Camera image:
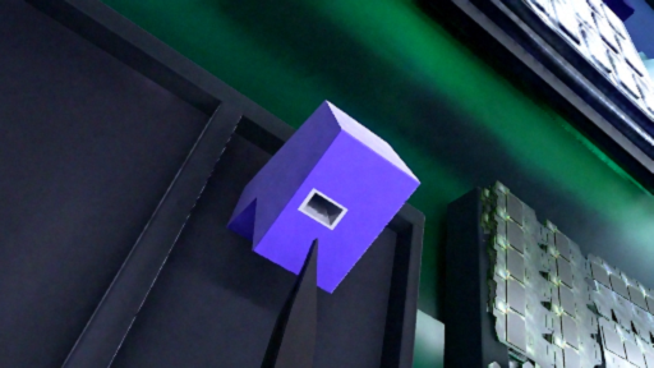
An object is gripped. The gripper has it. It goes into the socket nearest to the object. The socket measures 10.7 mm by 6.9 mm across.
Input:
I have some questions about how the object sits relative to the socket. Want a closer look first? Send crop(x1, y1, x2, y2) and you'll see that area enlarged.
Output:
crop(250, 150, 410, 310)
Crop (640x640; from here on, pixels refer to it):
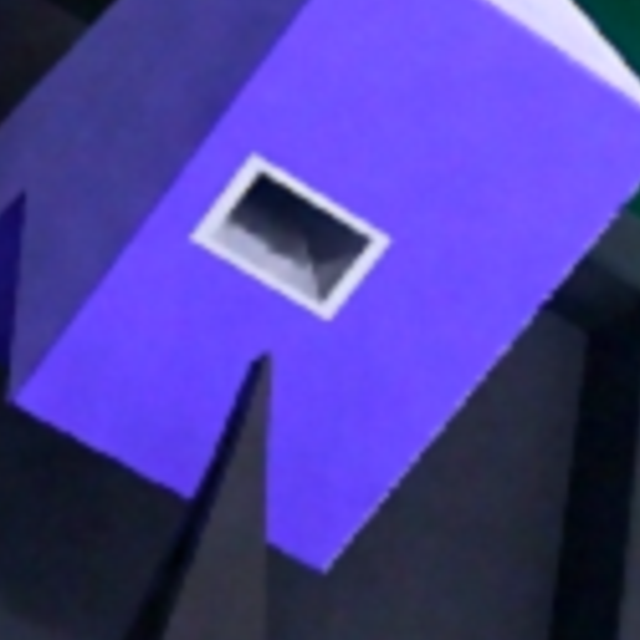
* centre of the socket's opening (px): (291, 238)
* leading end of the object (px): (262, 359)
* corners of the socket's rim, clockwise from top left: (260, 170), (372, 239), (321, 305), (209, 238)
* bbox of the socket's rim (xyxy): [209, 170, 372, 305]
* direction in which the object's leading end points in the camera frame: [0.10, -0.42, 0.90]
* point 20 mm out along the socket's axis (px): (321, 361)
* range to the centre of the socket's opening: 14.0 cm

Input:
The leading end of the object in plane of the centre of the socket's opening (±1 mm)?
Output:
no
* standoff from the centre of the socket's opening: 15 mm
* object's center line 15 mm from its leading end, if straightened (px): (282, 473)
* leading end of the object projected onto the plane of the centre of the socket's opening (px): (245, 269)

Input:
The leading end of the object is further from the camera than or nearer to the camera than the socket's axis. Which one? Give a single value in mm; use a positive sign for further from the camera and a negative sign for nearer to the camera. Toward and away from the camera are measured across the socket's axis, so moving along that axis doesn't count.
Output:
2

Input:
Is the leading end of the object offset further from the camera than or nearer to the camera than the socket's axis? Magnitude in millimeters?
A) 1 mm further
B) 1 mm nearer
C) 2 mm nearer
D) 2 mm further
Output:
D

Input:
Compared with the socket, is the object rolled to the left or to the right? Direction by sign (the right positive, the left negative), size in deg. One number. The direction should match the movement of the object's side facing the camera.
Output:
13

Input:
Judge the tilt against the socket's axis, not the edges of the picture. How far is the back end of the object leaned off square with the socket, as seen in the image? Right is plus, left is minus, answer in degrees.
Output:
-13°

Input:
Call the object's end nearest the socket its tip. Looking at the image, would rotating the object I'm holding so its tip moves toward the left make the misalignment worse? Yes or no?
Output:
No

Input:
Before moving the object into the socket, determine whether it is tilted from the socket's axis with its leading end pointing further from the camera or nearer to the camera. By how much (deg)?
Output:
nearer, 1°
